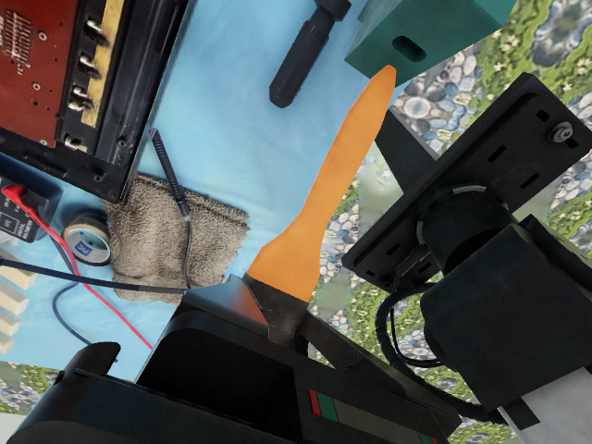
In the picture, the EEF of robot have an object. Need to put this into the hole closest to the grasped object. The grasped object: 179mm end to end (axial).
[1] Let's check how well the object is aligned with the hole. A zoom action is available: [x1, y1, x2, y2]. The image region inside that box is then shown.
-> [280, 0, 480, 200]
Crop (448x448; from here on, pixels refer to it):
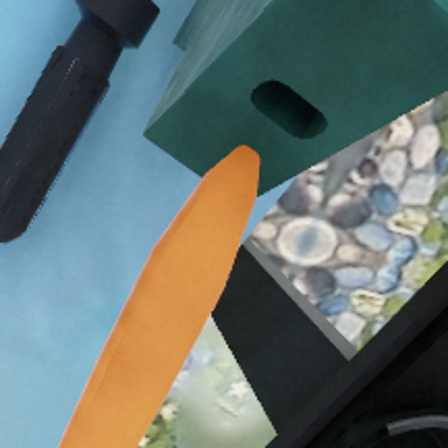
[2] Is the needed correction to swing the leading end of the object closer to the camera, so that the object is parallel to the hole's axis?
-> yes
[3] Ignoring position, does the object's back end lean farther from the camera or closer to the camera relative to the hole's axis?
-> closer
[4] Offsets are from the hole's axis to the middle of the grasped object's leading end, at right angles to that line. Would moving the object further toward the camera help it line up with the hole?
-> Yes
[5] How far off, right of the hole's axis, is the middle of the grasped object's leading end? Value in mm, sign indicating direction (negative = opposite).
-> -3
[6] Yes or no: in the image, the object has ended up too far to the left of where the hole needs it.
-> Yes
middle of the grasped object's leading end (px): (246, 155)
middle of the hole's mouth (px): (288, 110)
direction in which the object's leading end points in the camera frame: [0.46, -0.89, 0.04]
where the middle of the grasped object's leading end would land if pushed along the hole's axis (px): (262, 124)
